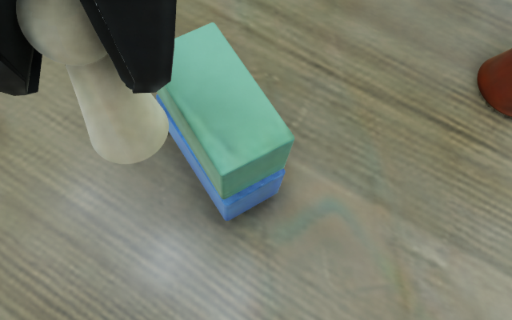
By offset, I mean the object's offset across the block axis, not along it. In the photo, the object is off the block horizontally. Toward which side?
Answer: The left side
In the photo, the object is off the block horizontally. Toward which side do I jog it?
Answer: The right side
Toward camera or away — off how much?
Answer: 8.9 mm toward the camera.
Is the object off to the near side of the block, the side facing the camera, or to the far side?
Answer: near
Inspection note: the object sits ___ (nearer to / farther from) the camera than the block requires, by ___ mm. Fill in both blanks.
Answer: Nearer to, 8.9 mm
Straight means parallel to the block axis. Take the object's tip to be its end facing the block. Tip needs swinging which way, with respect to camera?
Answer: Away from the camera.
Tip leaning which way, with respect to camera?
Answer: Toward the camera.
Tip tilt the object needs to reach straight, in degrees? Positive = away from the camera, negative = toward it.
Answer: +3.7°
